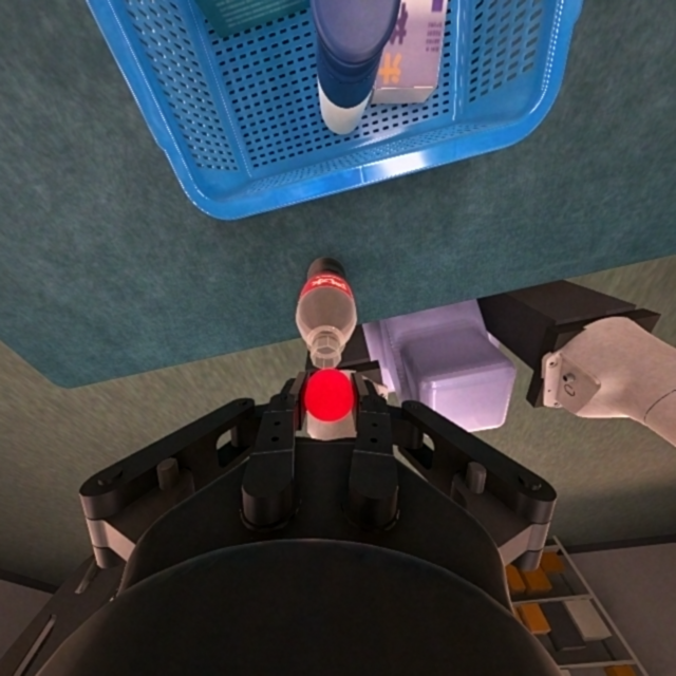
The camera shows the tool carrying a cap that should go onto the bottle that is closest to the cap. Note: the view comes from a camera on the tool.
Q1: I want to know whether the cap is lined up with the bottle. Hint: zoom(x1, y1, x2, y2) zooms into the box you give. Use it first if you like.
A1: zoom(260, 320, 380, 440)
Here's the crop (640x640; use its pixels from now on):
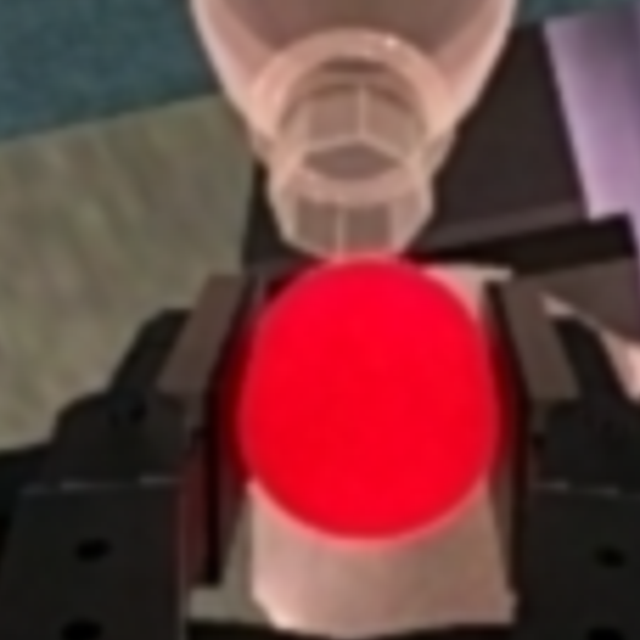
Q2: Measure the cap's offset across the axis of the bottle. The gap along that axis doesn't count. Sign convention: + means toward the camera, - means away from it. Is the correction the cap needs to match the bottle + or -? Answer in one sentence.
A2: The correction is +.
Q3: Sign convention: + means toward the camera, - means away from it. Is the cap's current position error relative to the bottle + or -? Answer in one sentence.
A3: The error is -.
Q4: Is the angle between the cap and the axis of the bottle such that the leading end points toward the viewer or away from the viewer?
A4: Away
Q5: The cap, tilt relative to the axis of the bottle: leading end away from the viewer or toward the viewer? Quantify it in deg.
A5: Away, 17°
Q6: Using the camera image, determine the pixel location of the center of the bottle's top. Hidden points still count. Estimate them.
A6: (350, 201)
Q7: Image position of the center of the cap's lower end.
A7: (369, 363)
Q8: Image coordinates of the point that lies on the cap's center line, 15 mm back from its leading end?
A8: (368, 425)
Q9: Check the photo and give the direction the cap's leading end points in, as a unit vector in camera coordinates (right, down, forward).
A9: [-0.03, -0.25, 0.97]
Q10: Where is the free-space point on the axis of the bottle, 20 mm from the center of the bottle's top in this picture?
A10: (347, 292)
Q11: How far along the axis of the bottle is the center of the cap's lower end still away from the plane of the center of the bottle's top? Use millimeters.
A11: 30.6 mm
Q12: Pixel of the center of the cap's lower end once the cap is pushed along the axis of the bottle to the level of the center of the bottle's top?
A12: (371, 213)
